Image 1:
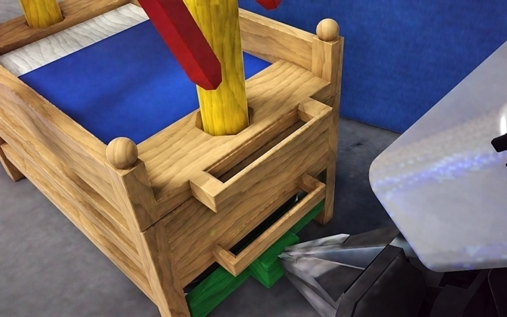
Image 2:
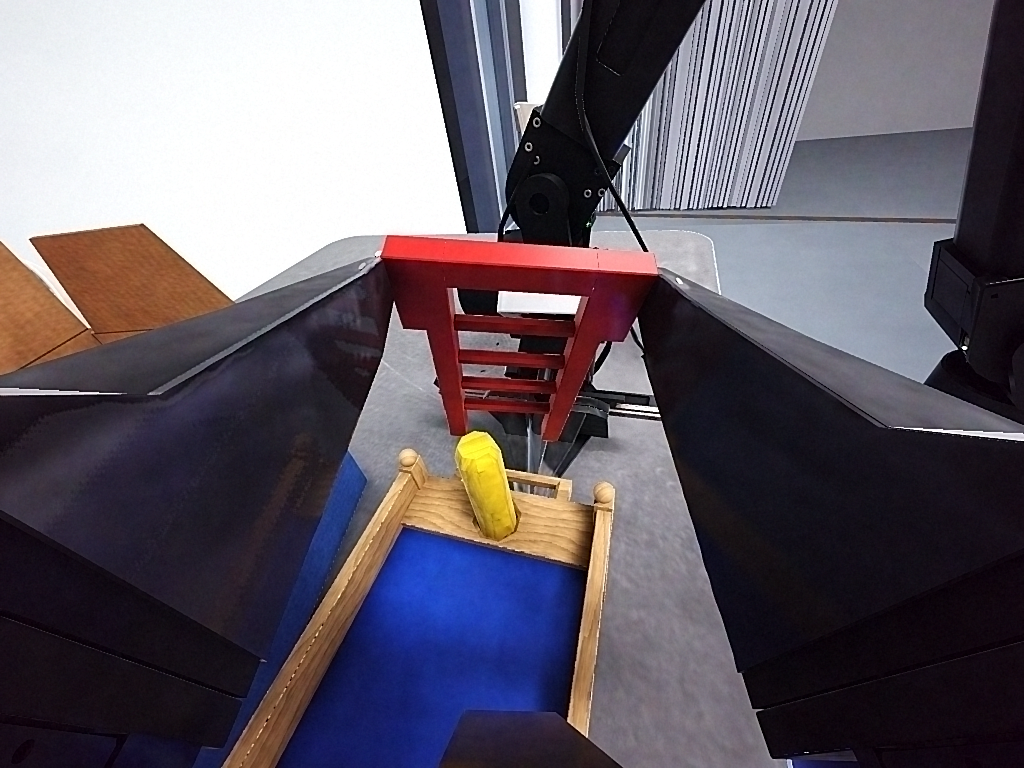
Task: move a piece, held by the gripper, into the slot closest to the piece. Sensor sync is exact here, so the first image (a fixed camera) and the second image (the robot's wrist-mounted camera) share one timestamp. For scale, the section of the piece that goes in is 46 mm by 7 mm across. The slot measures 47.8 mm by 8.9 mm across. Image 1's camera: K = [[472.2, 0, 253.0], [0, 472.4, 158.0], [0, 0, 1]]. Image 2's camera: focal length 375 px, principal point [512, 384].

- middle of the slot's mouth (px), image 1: [264, 139]
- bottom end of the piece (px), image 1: [246, 43]
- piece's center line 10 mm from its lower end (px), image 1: [231, 15]
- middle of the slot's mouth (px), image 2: [509, 481]
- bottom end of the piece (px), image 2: [504, 434]
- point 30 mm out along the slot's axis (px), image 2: [501, 443]
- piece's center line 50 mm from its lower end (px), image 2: [509, 377]
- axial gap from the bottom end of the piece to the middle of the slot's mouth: 38.5 mm
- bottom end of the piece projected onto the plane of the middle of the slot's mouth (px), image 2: [514, 484]
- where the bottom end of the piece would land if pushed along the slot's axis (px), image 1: [254, 142]
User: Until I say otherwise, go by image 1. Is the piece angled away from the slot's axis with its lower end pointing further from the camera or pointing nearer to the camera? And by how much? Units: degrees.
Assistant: nearer, 1 degree
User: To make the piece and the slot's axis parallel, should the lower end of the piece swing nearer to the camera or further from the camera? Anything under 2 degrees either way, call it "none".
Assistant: none
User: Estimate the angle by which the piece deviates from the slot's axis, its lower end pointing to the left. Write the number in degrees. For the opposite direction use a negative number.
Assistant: -22
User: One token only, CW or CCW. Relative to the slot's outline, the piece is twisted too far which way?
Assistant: CCW
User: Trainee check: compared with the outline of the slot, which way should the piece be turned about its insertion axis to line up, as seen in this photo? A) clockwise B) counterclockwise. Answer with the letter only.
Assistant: A
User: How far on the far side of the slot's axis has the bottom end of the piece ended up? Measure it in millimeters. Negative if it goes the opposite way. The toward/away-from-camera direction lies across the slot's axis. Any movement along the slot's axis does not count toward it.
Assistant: -1.1
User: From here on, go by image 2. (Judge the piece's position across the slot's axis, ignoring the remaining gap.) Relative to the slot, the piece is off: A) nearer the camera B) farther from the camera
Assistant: A
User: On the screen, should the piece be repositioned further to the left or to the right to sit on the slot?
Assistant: It should be repositioned further to the left.
